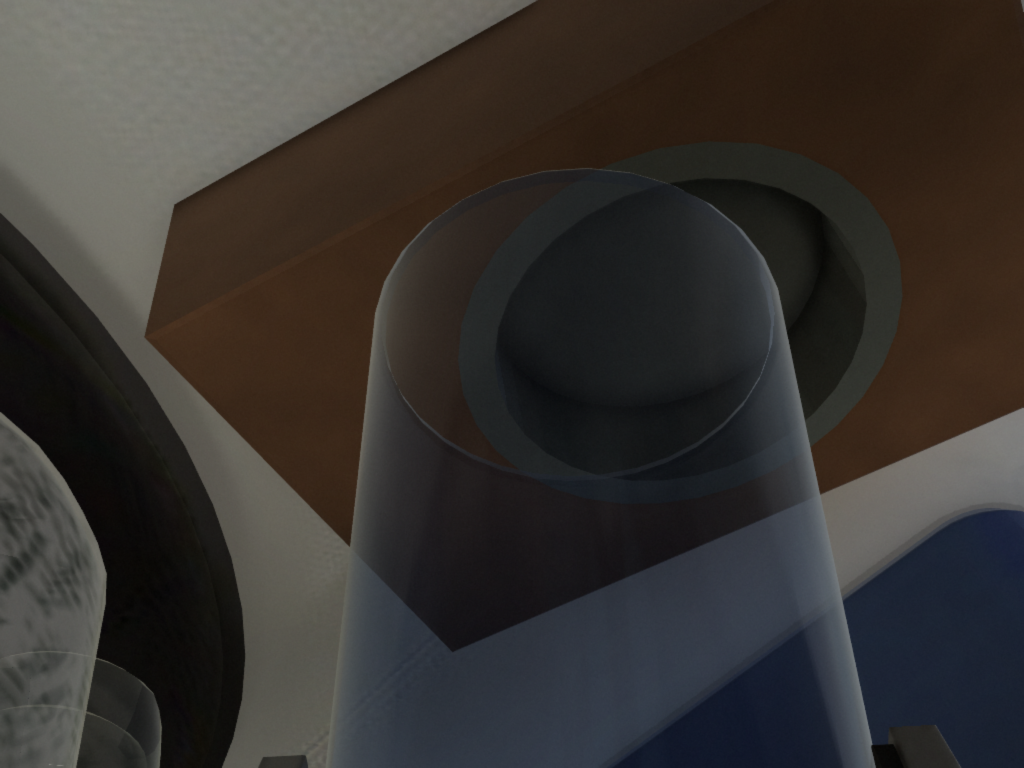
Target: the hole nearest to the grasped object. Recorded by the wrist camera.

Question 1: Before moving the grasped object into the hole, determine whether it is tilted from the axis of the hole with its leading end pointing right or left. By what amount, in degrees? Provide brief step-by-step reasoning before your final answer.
Leading end at [576, 339]
50 mm back along its center line: [588, 596]
If it were straight, that would be at [643, 585]
The difference has a component of 55.2 px left
At about 8.14 px/mm, that's 55.2 / 8.14 = 6.8 mm
Its tail end leans asin(6.8 / 50) = 8° that way, so its leading end points right
=> 8 degrees right
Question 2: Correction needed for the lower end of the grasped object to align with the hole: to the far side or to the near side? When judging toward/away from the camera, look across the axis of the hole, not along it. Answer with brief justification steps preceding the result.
Leading end at [576, 339], hole at [681, 345]
Gap along the axis ≈ 9.3 mm
Pushed straight in, it lands at [567, 305]
Its miss has a component of 74.1 px to the near side
Scale that way ≈ 4.69 px/mm
Offset = 74.1 / 4.69 = 15.8 mm
=> Far side
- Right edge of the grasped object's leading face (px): [776, 291]
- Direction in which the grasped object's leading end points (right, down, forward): [0.01, -0.66, 0.75]
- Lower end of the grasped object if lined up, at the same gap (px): [694, 379]
